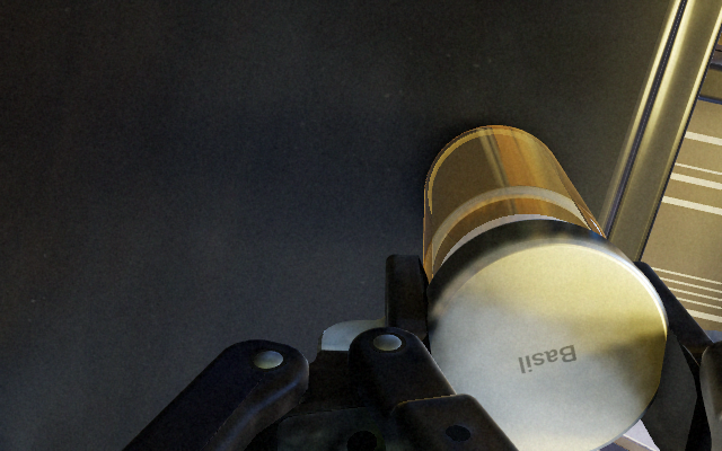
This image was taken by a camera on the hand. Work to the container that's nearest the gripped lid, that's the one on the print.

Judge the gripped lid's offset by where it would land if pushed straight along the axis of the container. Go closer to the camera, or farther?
Farther.
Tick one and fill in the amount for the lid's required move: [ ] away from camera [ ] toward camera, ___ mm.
Away from camera, 1.9 mm
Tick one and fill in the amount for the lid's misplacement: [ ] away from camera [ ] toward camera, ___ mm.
Toward camera, 1.9 mm
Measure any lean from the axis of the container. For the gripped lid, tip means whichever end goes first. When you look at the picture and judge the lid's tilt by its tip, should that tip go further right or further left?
The tip should go further right.
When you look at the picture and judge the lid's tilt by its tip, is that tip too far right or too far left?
The tip is too far left.
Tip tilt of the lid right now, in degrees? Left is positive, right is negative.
+5°
